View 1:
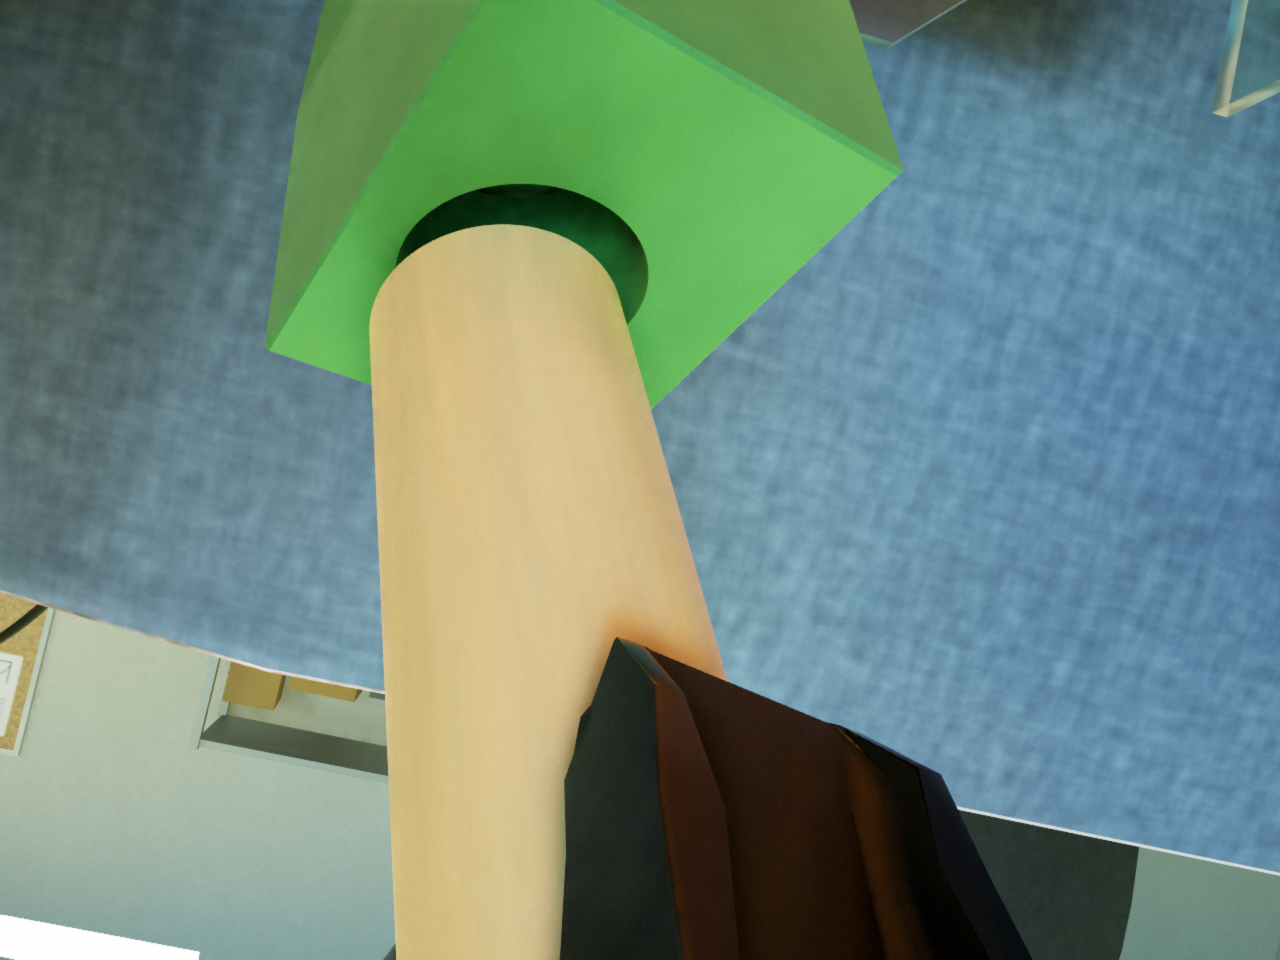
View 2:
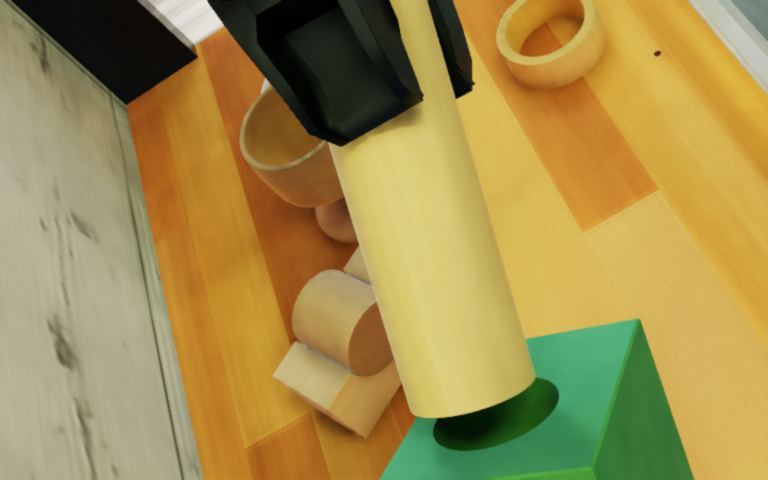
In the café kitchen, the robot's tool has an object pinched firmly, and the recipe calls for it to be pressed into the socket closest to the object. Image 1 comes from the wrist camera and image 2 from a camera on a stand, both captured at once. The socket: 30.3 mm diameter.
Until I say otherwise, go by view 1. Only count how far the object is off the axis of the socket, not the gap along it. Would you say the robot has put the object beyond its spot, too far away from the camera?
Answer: Yes

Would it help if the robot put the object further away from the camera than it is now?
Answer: No

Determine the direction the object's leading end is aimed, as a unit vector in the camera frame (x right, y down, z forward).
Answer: [-0.19, -0.72, 0.67]

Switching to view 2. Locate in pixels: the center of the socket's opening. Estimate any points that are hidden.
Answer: (495, 412)

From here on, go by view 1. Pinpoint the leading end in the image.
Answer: (498, 330)

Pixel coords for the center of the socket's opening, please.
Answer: (523, 282)

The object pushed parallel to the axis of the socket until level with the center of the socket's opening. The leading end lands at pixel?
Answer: (497, 286)

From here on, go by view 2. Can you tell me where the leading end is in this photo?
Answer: (472, 391)

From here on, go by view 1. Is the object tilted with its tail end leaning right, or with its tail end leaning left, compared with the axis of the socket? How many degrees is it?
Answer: Right, 5 degrees

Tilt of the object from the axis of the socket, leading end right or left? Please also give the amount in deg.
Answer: Left, 5 degrees

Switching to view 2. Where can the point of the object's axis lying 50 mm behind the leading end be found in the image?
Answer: (409, 180)

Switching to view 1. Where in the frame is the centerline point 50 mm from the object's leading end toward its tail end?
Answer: (556, 690)

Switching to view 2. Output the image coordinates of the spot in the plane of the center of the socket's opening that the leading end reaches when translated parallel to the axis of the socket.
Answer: (483, 418)

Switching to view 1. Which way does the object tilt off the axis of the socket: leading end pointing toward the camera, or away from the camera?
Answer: Away

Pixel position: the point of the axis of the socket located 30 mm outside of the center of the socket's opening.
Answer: (530, 486)

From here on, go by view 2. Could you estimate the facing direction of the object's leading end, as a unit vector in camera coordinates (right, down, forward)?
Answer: [0.29, 0.95, 0.12]

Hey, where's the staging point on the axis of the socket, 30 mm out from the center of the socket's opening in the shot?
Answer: (449, 296)

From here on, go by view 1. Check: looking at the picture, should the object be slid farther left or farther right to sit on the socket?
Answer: Farther right

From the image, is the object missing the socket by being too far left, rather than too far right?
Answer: Yes
